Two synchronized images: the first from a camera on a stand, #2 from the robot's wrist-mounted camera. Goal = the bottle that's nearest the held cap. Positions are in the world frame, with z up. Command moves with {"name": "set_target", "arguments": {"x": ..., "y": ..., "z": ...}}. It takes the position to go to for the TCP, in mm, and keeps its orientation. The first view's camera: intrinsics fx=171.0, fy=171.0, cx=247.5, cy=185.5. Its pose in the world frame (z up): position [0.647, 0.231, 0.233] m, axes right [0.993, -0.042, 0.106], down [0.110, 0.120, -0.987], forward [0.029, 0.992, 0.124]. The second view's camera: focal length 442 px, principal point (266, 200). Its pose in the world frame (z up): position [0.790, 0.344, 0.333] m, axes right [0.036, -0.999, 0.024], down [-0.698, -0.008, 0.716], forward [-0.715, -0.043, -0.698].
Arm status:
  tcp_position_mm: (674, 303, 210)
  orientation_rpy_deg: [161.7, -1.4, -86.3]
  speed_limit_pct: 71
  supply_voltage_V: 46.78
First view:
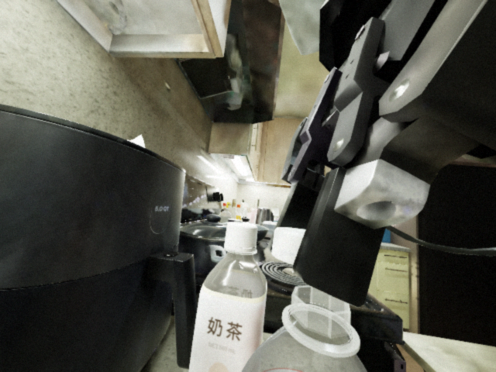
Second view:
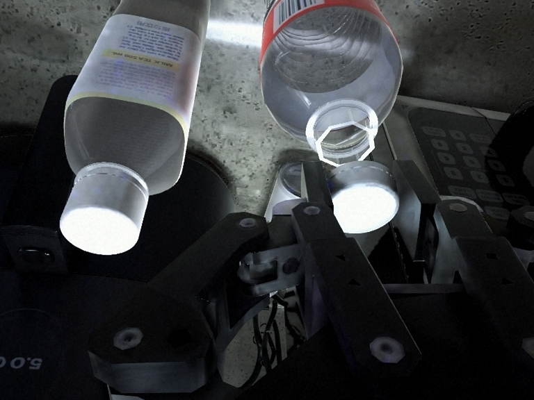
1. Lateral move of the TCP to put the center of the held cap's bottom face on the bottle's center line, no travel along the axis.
{"name": "set_target", "arguments": {"x": 682, "y": 306, "z": 210}}
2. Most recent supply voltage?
46.78 V
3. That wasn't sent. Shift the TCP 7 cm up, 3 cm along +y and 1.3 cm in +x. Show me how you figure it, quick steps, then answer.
Now at (674, 303, 210)
Move by (13, 30, 70)
x: 674 + 13 = 687
y: 303 + 30 = 333
z: 210 + 70 = 280
Answer: {"name": "set_target", "arguments": {"x": 687, "y": 333, "z": 280}}
